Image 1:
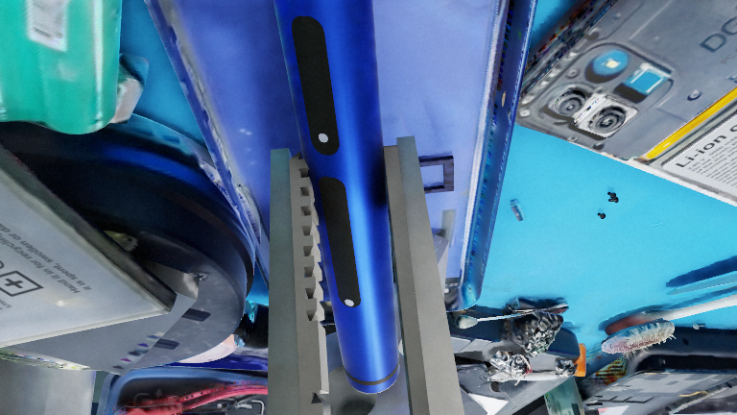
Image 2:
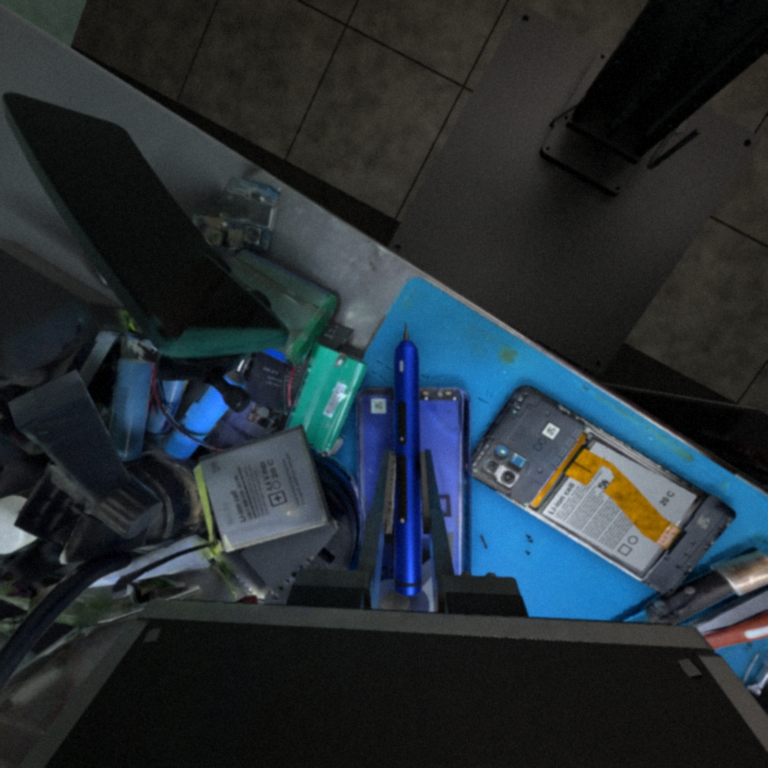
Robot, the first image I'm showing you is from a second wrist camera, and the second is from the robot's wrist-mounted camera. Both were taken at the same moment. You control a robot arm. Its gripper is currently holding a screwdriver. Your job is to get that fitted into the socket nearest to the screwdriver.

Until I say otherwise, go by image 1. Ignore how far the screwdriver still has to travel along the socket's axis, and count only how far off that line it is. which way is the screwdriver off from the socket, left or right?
right
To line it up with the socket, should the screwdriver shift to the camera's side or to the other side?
the camera's side
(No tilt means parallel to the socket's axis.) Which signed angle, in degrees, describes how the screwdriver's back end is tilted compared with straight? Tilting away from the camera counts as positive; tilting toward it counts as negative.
+13°
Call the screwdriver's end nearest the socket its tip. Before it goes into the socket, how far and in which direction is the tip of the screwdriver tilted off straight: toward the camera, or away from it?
13° toward the camera
